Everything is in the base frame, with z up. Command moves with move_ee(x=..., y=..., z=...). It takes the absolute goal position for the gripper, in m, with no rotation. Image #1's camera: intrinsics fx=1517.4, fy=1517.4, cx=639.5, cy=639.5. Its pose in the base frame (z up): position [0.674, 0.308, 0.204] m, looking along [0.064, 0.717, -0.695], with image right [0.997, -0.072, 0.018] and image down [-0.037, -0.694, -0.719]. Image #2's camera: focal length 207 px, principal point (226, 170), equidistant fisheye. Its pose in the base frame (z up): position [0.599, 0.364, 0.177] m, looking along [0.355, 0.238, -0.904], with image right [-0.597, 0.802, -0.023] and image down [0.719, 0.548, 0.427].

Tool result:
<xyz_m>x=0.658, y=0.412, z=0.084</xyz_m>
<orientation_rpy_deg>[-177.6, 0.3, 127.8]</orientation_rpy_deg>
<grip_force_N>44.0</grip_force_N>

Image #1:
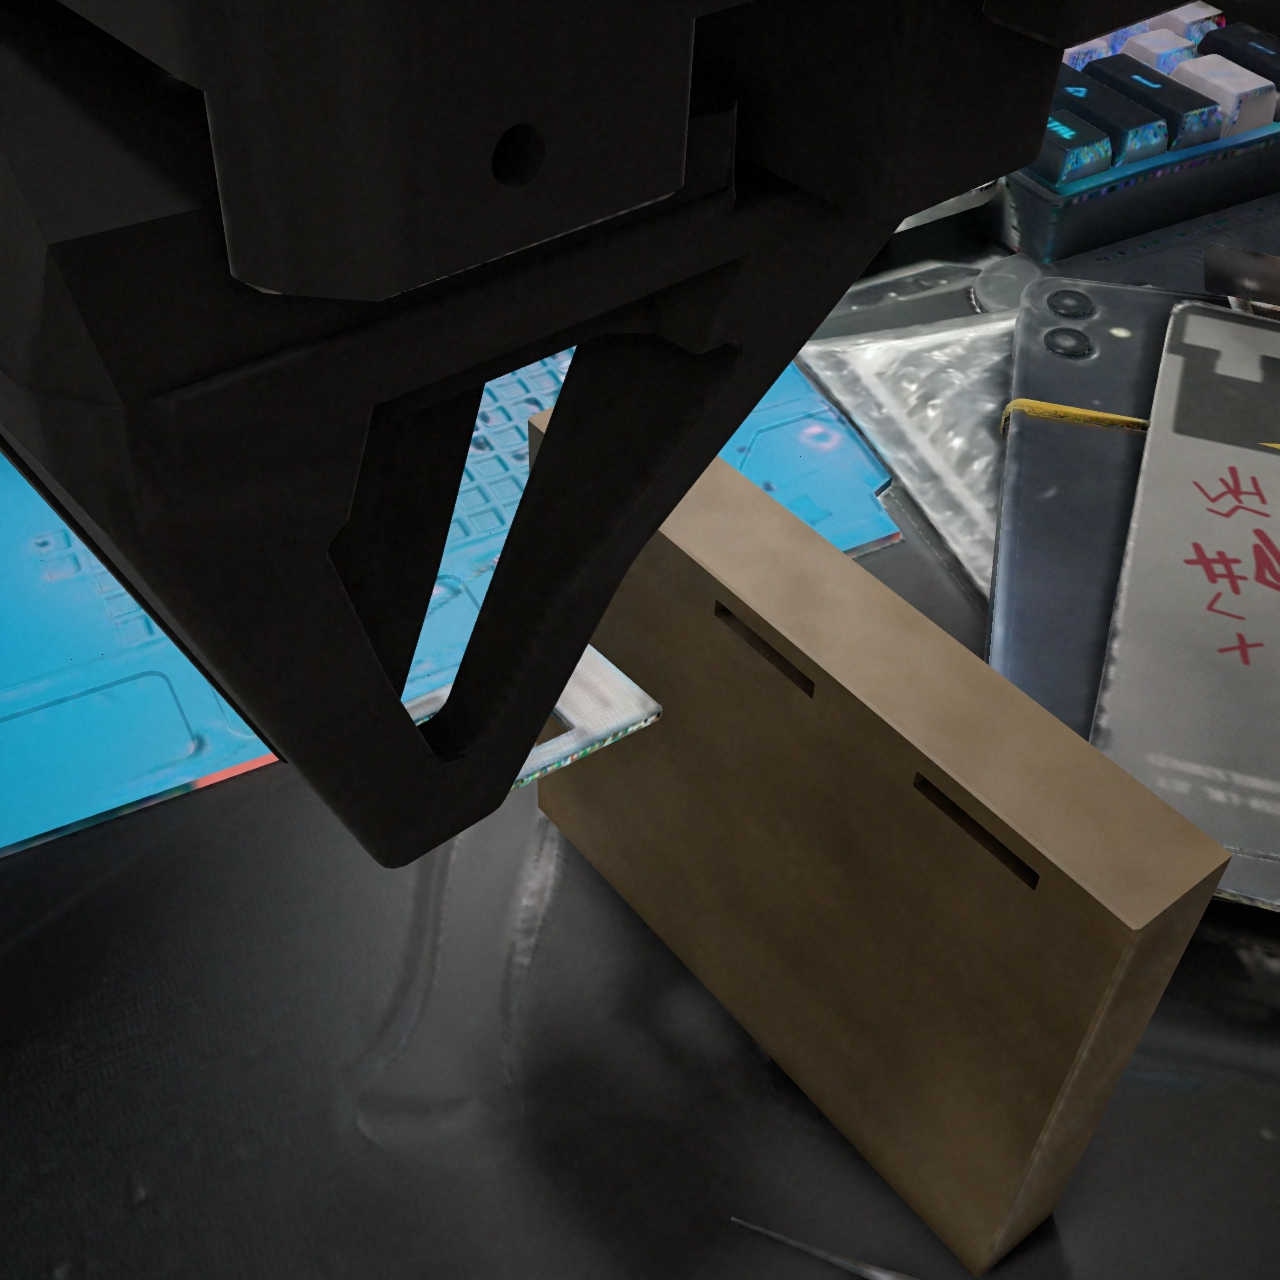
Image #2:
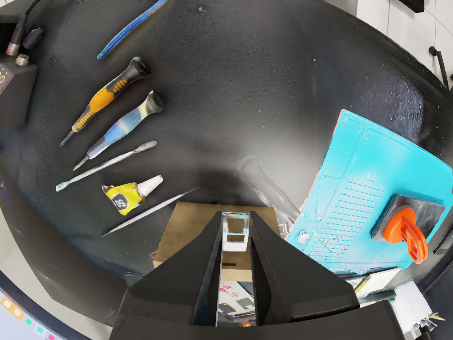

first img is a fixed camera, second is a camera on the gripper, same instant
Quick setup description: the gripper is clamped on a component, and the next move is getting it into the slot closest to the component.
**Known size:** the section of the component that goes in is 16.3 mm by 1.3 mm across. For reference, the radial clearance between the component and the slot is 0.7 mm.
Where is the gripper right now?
x=0.658, y=0.412, z=0.084
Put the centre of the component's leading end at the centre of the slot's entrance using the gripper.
move_ee(x=0.675, y=0.416, z=0.083)
